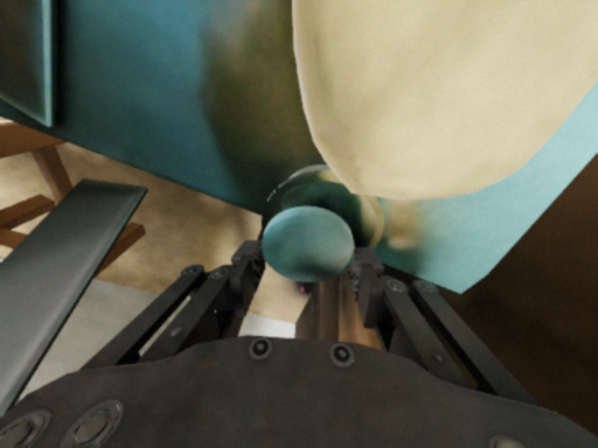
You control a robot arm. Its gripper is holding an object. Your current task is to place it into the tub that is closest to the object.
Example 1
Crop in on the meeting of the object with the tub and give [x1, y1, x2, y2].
[210, 90, 440, 320]
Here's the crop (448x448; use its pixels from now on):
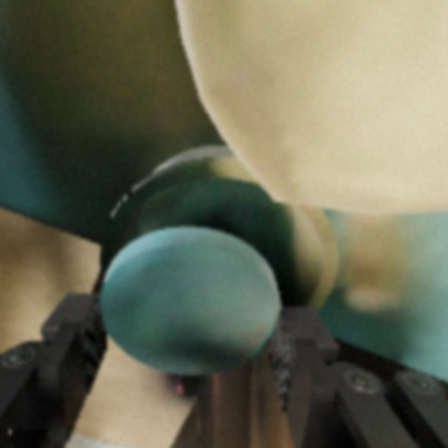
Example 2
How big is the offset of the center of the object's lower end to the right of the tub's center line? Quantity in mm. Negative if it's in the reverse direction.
-6.9
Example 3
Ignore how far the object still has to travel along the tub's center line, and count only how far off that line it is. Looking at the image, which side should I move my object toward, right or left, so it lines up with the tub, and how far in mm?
Right, 6.9 mm
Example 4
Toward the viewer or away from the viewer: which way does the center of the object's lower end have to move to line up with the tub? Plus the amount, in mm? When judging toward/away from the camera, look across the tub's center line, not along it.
Away, 7.1 mm
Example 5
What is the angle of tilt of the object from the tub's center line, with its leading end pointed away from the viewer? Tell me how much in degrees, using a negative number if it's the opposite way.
-2
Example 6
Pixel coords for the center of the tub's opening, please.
(214,274)
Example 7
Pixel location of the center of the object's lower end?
(189,293)
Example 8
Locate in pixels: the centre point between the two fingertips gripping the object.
(188,325)
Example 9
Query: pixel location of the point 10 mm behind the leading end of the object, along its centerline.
(188,321)
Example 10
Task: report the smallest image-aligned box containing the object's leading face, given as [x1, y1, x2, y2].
[108, 224, 273, 346]
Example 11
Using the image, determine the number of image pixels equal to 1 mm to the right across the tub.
3.3
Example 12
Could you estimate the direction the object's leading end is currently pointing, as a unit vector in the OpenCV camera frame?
[0.07, -0.62, 0.78]
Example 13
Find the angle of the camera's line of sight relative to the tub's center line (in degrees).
38 degrees
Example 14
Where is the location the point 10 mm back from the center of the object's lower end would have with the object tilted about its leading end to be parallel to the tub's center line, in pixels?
(187,320)
